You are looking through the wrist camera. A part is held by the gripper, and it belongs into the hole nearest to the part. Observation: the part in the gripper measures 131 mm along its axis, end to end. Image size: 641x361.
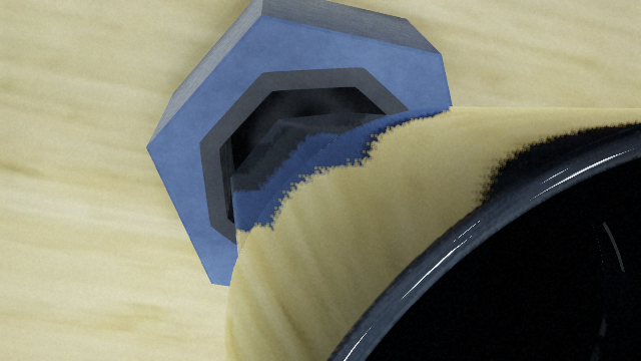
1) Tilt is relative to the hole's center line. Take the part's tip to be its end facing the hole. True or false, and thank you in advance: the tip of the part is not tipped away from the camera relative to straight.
False

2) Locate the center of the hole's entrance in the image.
[317, 179]

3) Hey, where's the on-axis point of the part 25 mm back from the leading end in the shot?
[343, 225]

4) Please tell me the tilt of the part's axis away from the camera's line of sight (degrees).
20

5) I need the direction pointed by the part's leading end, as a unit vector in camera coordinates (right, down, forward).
[-0.24, -0.20, 0.95]

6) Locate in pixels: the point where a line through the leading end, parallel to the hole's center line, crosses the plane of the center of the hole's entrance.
[317, 180]
